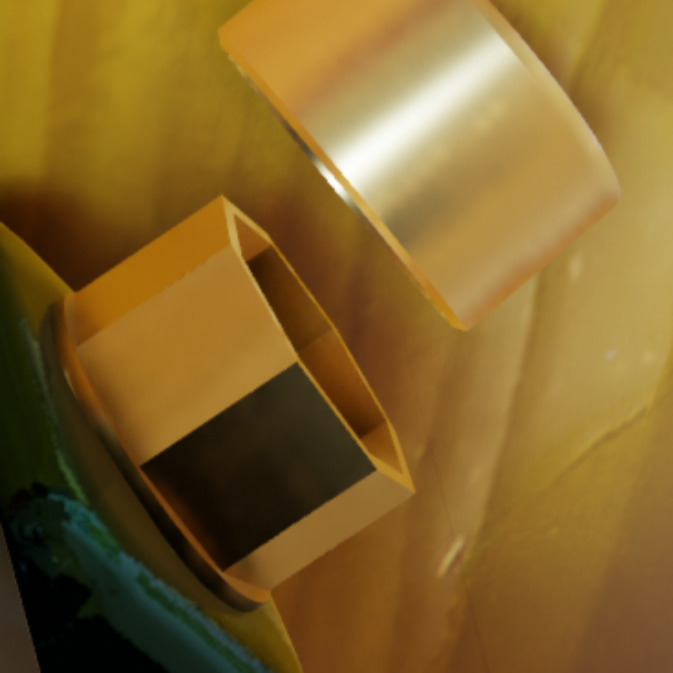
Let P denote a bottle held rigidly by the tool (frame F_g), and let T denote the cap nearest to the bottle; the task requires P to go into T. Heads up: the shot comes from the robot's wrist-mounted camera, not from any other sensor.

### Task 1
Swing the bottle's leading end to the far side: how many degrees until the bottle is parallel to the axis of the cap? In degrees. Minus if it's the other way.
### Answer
4.7
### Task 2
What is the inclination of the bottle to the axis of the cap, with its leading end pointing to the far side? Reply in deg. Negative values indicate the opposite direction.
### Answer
-4.7
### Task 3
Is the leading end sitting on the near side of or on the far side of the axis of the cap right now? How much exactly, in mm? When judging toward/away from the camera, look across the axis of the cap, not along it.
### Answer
Unclear from this view: somewhere between 18.0 mm to the near side and 0.0 mm. A closer look or another angle would help.
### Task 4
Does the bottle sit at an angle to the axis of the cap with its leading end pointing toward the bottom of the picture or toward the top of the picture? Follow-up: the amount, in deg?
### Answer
Down, 5.4 degrees
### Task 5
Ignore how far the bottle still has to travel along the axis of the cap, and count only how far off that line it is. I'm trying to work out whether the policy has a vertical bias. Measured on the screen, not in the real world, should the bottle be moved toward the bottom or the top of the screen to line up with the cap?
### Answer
Top
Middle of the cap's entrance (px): (335, 184)
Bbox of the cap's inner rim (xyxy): [227, 52, 445, 317]
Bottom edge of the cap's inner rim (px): (446, 319)
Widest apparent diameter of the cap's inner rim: 344 px
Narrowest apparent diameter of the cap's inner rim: 9 px
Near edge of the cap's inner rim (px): (334, 178)
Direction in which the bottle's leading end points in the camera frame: [0.82, -0.57, -0.02]
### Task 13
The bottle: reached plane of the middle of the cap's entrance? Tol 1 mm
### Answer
No
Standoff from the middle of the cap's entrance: 8.1 mm
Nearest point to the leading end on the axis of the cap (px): (255, 251)
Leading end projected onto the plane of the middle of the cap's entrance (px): (407, 267)
